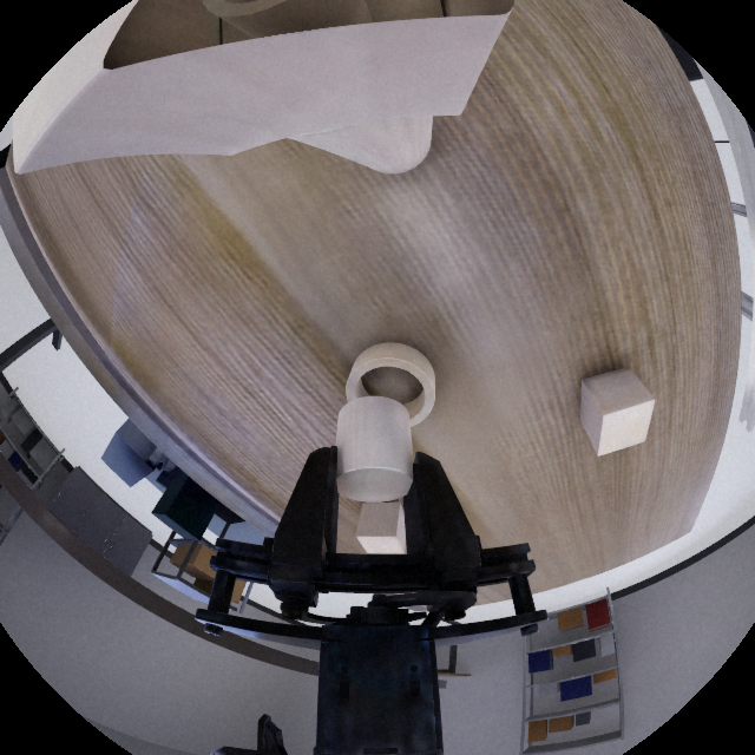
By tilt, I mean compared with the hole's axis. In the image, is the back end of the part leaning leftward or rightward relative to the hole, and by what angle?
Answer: Rightward, 10°
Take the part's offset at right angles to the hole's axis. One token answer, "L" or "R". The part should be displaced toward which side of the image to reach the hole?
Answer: R
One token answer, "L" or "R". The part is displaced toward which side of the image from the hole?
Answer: L
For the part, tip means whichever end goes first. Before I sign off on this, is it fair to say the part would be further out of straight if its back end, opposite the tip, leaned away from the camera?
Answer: Yes
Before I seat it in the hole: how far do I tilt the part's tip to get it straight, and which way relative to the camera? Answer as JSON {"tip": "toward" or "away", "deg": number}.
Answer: {"tip": "away", "deg": 9}
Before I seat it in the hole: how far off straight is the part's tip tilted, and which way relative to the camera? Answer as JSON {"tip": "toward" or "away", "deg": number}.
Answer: {"tip": "toward", "deg": 9}
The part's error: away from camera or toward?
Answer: Toward the camera.
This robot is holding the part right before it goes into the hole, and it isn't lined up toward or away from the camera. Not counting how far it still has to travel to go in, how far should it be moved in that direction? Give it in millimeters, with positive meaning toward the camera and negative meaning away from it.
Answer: -1.5 mm
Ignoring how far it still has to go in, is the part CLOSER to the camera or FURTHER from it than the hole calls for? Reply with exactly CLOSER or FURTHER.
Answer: CLOSER
